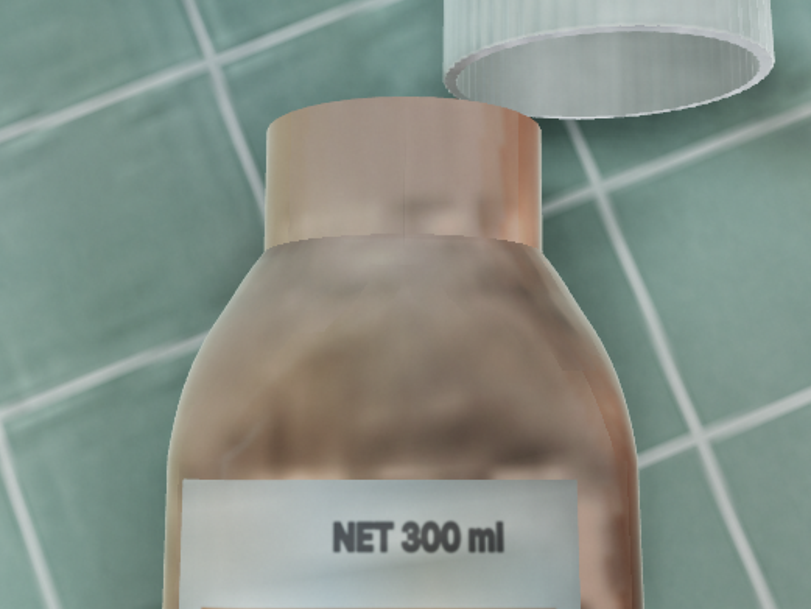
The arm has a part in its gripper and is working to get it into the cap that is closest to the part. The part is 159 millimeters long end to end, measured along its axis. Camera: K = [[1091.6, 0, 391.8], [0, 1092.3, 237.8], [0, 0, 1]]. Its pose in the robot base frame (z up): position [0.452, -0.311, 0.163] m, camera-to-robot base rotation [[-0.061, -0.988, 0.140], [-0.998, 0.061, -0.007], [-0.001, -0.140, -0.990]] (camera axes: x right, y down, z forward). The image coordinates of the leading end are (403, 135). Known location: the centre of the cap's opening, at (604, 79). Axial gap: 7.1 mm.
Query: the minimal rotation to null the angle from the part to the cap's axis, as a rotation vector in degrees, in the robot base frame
[0, -1, 0]
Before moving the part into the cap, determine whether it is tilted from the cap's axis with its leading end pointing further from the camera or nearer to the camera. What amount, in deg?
1 degree further
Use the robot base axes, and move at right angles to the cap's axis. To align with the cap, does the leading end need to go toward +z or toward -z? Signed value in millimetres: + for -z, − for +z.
-1
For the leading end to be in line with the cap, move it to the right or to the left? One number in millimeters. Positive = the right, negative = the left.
25
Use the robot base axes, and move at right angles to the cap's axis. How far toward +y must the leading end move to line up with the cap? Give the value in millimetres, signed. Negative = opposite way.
-25
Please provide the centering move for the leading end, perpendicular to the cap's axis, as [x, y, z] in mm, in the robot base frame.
[-1.6, -25.5, 0.9]
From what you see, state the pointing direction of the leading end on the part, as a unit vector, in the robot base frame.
[1.00, -0.07, -0.02]
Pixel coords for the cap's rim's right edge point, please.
(758, 74)
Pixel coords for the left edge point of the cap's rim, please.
(454, 83)
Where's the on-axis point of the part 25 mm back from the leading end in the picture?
(402, 332)
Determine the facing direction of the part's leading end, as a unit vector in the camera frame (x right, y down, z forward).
[0.01, -0.99, 0.16]
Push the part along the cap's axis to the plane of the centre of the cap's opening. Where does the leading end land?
(403, 81)
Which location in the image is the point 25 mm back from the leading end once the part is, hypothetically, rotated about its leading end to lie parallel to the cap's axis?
(404, 332)
